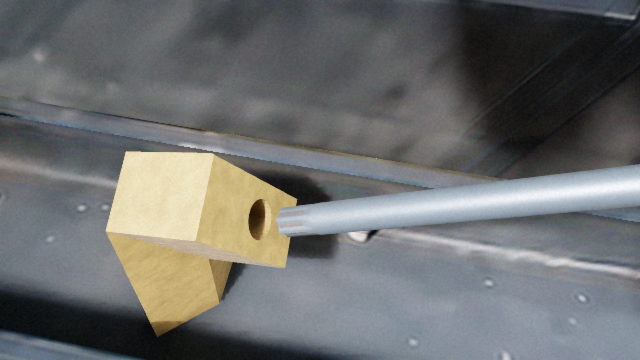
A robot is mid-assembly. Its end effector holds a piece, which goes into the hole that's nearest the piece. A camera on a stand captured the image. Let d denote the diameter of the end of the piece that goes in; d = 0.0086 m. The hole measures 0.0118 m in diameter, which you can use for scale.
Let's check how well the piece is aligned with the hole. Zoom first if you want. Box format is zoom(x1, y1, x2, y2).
zoom(200, 140, 360, 300)
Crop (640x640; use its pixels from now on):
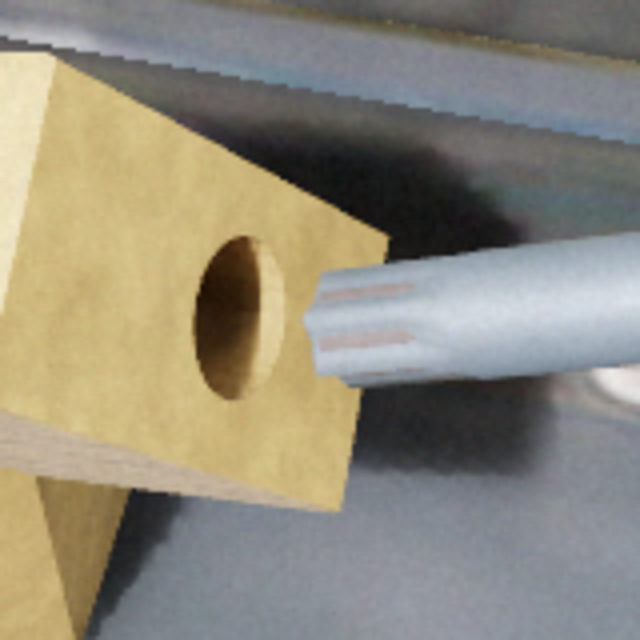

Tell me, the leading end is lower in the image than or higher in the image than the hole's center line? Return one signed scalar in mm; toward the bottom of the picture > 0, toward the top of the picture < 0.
0.3

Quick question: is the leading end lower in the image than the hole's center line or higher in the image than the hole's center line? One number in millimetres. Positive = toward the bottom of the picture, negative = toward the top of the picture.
0.3

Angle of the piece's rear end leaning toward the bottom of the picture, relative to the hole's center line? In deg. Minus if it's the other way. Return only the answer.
-9

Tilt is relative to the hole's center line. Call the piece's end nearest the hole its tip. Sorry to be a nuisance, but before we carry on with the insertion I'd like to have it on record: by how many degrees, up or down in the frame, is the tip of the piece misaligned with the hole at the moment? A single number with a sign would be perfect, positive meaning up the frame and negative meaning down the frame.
-9°
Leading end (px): (330, 330)
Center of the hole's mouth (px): (240, 318)
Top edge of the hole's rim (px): (248, 235)
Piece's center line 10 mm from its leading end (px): (454, 318)
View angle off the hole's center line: 57°
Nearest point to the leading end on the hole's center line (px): (327, 325)
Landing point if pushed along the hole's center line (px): (243, 323)
